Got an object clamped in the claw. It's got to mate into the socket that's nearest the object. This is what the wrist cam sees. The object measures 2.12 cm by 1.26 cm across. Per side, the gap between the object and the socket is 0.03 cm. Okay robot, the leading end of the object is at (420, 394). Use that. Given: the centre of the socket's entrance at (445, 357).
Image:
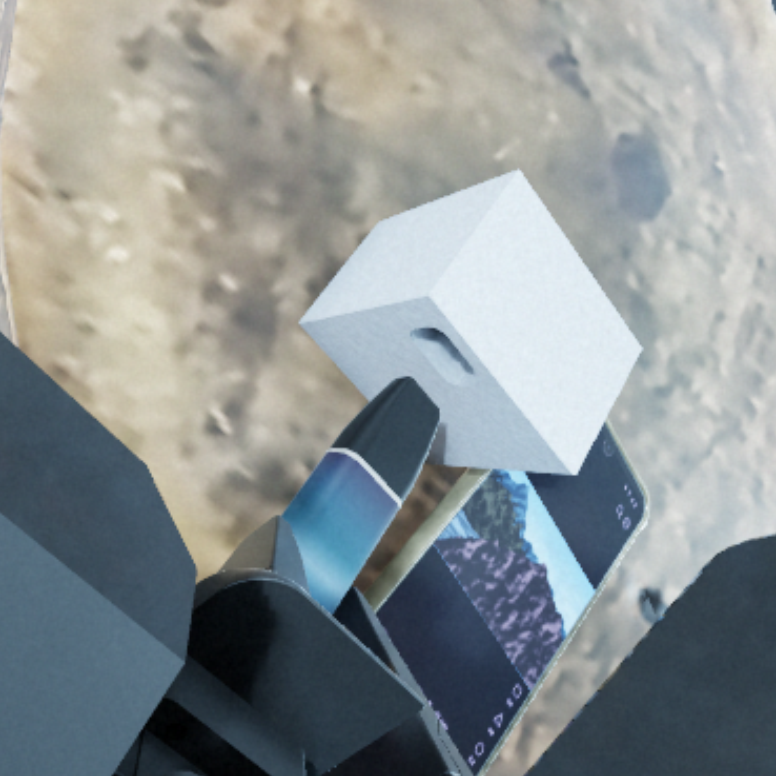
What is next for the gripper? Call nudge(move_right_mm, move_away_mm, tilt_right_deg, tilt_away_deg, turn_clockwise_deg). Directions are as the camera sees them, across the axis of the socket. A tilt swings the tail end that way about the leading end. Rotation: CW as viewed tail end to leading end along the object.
nudge(-0.1, 2.4, 0, 1, 1)
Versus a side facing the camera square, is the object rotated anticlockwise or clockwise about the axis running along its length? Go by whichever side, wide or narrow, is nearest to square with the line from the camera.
clockwise
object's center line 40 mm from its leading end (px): (334, 522)
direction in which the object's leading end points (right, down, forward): [0.56, -0.71, 0.42]
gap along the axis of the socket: 14.2 mm
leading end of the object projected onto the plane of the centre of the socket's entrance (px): (448, 353)
